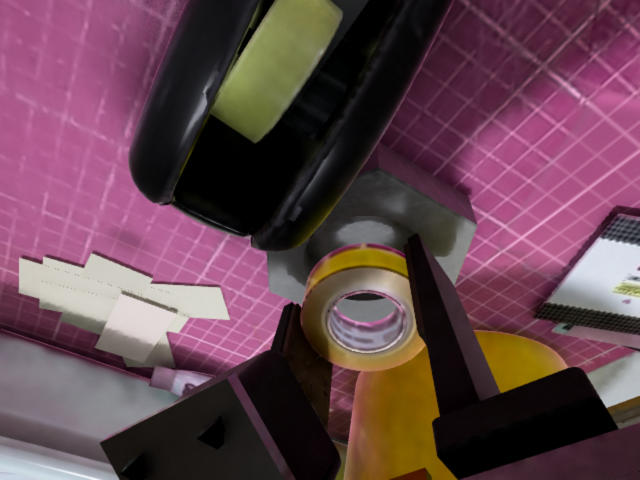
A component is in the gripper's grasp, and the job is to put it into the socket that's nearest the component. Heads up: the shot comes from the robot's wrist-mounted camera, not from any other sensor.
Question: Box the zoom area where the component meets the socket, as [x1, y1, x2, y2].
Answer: [220, 180, 420, 380]
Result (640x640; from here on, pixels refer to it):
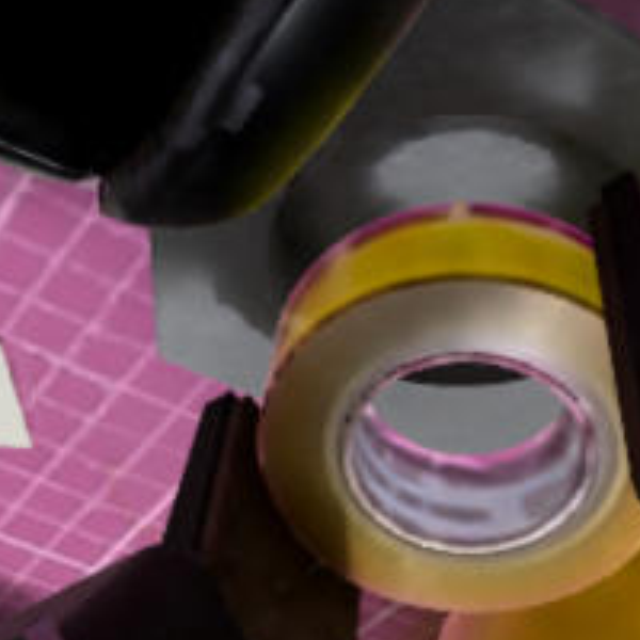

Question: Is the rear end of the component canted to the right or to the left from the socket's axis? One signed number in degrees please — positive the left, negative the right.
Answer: 1

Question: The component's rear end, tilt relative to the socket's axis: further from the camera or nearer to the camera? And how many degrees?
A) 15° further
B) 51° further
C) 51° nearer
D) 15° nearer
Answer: D

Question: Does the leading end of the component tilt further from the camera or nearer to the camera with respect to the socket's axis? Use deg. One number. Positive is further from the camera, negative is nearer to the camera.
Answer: 15

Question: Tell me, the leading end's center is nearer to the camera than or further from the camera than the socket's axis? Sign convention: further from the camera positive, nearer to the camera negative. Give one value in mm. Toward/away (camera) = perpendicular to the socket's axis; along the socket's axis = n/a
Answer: 3.6

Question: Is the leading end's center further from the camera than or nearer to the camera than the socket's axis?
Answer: further
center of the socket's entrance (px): (460, 263)
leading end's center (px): (466, 370)
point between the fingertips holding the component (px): (467, 377)
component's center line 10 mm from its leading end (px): (467, 423)
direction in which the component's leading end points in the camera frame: [0.09, -0.47, 0.88]
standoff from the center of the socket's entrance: 13.7 mm
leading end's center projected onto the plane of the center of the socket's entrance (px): (463, 283)
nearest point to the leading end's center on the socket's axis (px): (463, 350)
